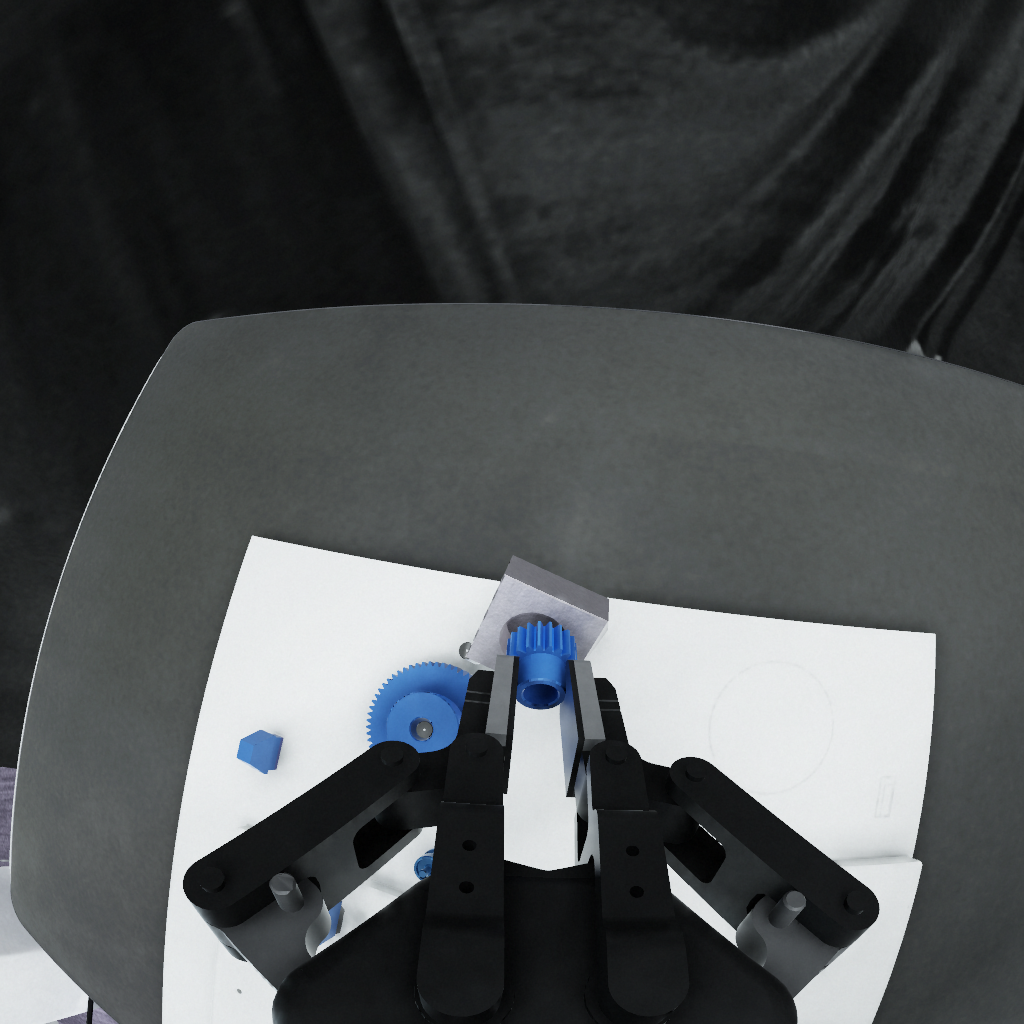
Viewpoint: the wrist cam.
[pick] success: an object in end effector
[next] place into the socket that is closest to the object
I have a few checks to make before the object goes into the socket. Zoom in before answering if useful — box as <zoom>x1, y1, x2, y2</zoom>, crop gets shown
<zoom>460, 580, 620, 740</zoom>
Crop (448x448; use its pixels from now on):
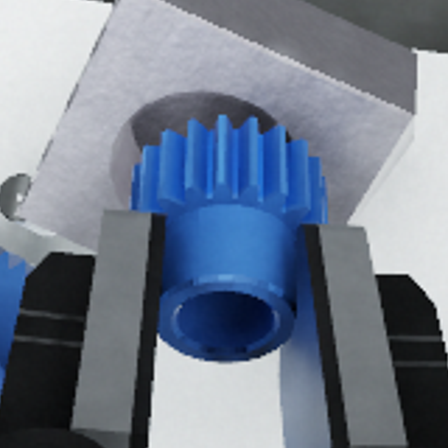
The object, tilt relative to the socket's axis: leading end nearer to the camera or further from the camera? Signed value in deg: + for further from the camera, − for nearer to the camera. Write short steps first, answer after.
If it were straight, the object would be seen about 35° from end-on
It's seen about 47° from end-on
Its rear end leans 47 - 35 = 12° further from the camera, so its leading end points nearer to the camera
=> -12
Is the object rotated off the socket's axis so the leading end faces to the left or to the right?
Left
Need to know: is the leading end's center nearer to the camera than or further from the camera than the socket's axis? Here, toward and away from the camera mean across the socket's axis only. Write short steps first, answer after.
Leading end at (228, 183), socket at (206, 175)
Gap along the axis ≈ 4.1 mm
Pushed straight in, it lands at (233, 164)
Its miss has a component of 17.3 px nearer to the camera
Scale that way ≈ 6.96 px/mm
Offset = 17.3 / 6.96 = 2.5 mm
=> Nearer
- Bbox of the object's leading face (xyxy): [131, 114, 325, 245]
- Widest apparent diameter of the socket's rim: 197 px
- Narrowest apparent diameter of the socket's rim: 160 px
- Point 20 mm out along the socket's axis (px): (179, 276)
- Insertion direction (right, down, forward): [0.18, -0.32, 0.93]
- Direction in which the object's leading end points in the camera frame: [0.05, -0.53, 0.84]
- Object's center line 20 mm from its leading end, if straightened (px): (202, 288)
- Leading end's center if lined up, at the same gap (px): (201, 194)
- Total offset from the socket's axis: 3.7 mm
